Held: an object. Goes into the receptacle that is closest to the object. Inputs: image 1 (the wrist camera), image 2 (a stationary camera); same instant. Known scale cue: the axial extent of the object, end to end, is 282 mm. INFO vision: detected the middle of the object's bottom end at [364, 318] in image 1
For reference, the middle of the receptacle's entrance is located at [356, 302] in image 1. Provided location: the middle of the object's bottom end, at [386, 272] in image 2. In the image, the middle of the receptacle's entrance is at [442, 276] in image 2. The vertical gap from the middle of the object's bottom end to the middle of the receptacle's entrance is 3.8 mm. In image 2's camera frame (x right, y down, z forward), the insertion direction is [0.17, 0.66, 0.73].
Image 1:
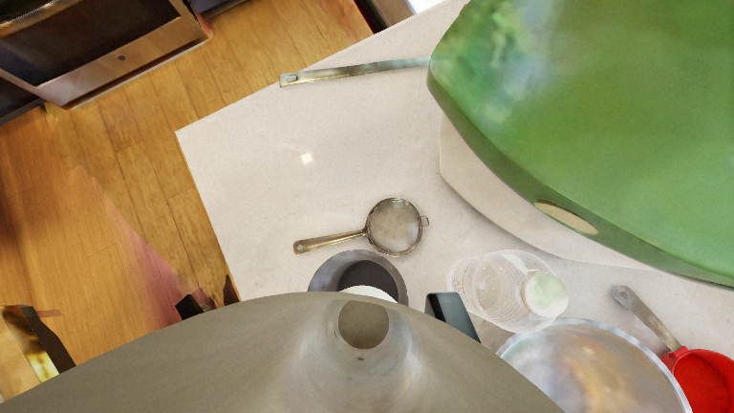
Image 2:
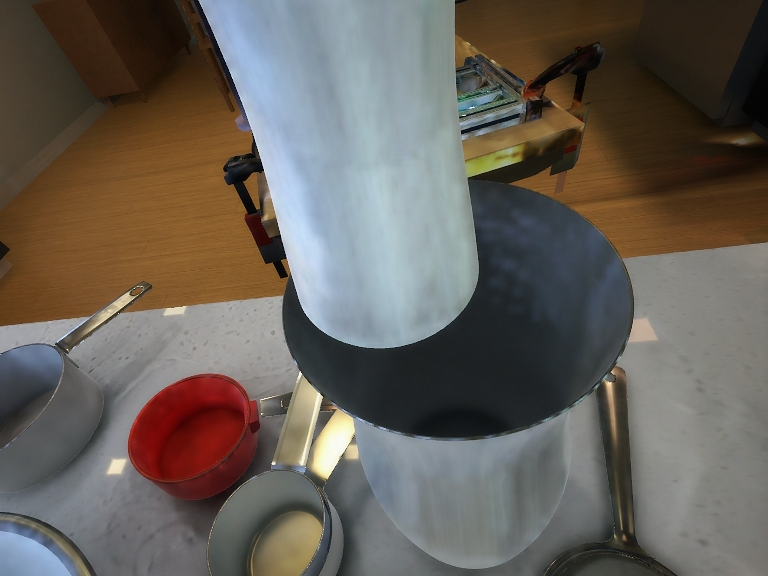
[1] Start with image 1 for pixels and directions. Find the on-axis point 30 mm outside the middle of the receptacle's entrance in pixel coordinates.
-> [352, 305]

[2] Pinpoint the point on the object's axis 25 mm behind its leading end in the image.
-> [364, 320]

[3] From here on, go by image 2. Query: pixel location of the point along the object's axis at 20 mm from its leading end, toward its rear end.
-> [373, 209]

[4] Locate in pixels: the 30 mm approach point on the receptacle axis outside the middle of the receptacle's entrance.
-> [431, 166]

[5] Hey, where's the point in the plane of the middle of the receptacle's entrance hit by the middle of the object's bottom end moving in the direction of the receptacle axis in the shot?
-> [389, 283]

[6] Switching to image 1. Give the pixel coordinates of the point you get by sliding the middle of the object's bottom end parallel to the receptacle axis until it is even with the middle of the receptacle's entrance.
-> [364, 317]

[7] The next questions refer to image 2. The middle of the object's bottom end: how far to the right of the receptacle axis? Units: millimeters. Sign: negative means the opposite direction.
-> -13

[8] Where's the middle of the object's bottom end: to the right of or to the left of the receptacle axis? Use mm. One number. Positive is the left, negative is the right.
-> +13

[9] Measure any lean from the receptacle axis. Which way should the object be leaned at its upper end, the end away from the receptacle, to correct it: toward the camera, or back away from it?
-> Back away from it

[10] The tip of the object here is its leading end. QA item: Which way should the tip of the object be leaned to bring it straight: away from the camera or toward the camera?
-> The tip should be leaned 6° toward the camera.

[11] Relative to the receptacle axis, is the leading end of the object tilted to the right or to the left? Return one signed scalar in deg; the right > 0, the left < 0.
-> -2

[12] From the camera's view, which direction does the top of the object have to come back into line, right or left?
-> Left

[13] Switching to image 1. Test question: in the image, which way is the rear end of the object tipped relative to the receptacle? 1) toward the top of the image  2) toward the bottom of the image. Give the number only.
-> 1

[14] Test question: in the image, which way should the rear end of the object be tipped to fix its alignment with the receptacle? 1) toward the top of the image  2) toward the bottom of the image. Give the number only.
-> 2
